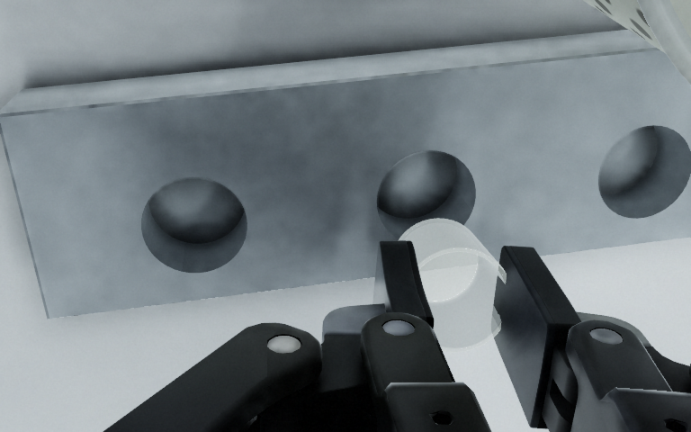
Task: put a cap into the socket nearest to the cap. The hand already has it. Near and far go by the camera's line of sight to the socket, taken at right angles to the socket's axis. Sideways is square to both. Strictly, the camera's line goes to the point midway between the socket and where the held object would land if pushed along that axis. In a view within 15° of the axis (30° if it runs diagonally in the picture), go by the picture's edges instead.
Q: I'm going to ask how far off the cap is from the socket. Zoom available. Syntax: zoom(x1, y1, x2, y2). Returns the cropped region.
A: zoom(300, 102, 630, 432)
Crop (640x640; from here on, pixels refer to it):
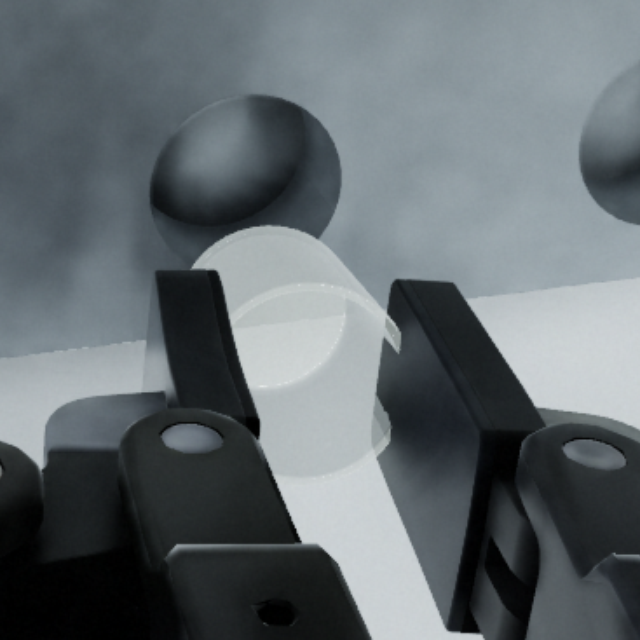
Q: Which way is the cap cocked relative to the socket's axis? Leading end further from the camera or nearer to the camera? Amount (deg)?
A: further, 10°
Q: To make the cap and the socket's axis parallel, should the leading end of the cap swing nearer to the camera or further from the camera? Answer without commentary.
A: nearer
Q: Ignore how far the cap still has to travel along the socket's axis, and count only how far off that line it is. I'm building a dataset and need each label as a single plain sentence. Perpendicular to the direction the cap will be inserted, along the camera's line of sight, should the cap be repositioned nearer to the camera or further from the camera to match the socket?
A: It should be repositioned nearer to the camera.
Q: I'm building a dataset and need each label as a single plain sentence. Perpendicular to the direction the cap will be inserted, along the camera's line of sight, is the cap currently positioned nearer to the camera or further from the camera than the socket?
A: It is positioned further from the camera.
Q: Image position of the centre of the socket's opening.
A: [246, 188]
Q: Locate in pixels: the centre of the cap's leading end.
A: [265, 309]
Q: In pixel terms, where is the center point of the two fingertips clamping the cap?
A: [293, 348]
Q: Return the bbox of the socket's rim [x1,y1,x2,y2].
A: [149, 94, 341, 277]
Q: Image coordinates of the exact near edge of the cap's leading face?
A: [220, 236]
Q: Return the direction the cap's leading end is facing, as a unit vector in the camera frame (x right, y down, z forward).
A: [-0.04, -0.24, 0.97]
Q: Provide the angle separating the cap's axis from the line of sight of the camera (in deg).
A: 19°
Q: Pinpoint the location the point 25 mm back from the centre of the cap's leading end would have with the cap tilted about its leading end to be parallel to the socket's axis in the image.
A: [319, 406]
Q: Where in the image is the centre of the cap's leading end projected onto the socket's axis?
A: [254, 201]
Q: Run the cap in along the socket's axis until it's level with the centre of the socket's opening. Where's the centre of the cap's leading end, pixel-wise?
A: [256, 295]
